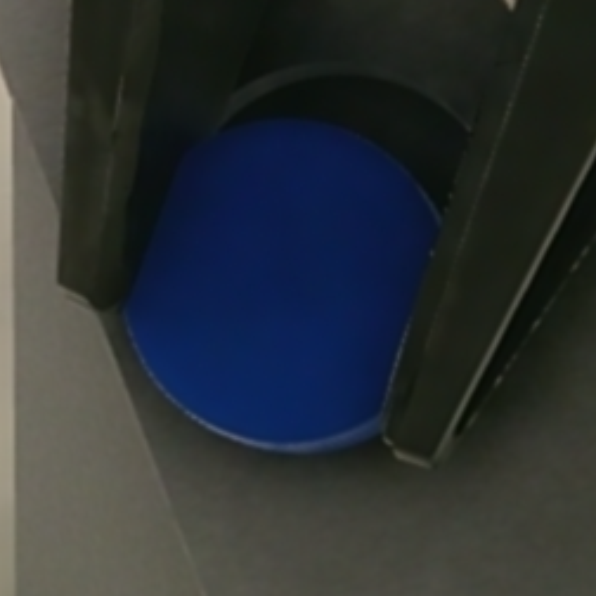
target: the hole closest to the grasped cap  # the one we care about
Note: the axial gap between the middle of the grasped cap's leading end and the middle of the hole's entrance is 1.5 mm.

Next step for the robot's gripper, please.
Shift the grasped cap 3.0 mm right and 6.2 mm up in the image. Then push it straight in.
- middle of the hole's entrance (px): (329, 229)
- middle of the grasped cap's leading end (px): (298, 292)
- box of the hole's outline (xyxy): [161, 62, 503, 401]
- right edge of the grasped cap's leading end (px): (461, 287)
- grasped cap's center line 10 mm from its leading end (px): (282, 280)
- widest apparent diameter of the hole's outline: 344 px
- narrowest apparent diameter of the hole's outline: 339 px
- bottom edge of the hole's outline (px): (335, 402)
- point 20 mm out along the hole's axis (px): (298, 203)
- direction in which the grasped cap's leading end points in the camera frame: [0.31, 0.21, 0.93]
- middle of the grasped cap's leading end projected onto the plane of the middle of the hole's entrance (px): (300, 293)
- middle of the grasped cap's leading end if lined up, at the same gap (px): (327, 227)
